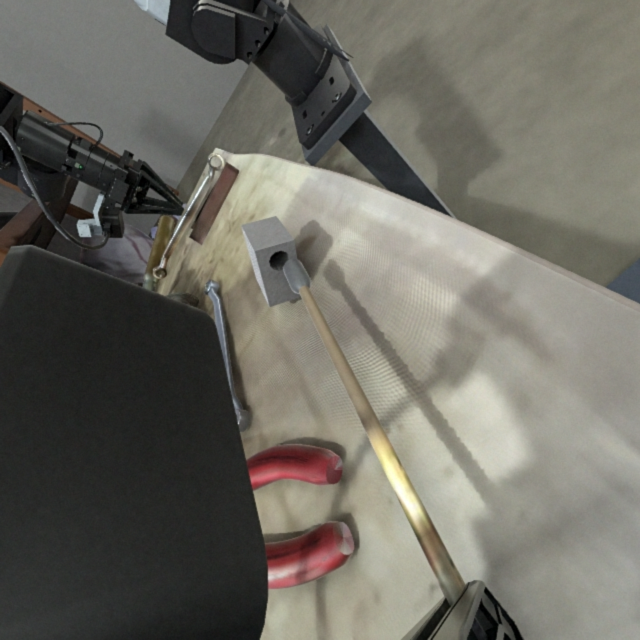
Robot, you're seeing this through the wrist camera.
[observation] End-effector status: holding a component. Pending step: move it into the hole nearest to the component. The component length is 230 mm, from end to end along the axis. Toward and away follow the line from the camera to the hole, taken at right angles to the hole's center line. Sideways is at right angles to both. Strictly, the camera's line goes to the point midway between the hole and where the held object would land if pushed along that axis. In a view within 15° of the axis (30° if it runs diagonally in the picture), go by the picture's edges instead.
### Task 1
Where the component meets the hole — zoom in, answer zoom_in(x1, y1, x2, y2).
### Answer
zoom_in(260, 220, 360, 320)
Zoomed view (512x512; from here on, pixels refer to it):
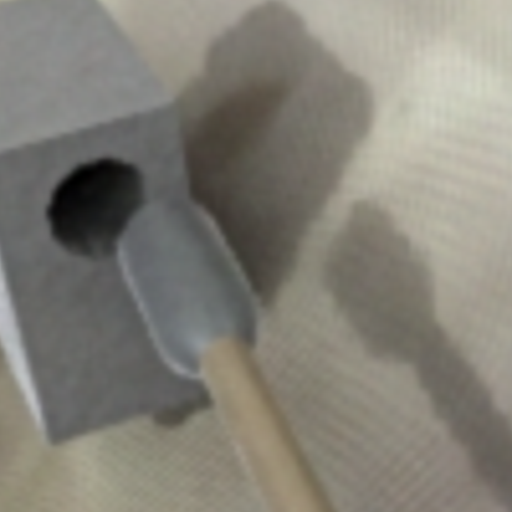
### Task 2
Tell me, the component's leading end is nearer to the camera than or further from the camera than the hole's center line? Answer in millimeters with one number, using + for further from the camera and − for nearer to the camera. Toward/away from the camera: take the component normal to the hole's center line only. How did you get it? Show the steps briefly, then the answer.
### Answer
Leading end at (167,243), hole at (101,209)
Gap along the axis ≈ 10.2 mm
Pushed straight in, it lands at (143,208)
Its miss has a component of 21.4 px further from the camera
Scale that way ≈ 6.18 px/mm
Offset = 21.4 / 6.18 = 3.5 mm
Answer: 3.5
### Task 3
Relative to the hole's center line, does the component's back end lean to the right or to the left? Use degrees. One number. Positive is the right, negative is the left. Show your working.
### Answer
Leading end at (167,243)
30 mm back along its center line: (230,369)
If it were straight, that would be at (244,361)
The difference has a component of 16.2 px to the left
At about 8.17 px/mm, that's 16.2 / 8.17 = 2.0 mm
Its back end leans asin(2.0 / 30) = 4° that way, so its leading end points to the right
Answer: -4
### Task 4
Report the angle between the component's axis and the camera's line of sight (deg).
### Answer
35
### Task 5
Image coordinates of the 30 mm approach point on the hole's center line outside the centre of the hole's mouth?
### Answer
(170,321)
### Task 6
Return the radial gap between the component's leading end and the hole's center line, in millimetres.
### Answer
6.1
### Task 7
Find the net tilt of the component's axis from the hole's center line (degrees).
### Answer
4
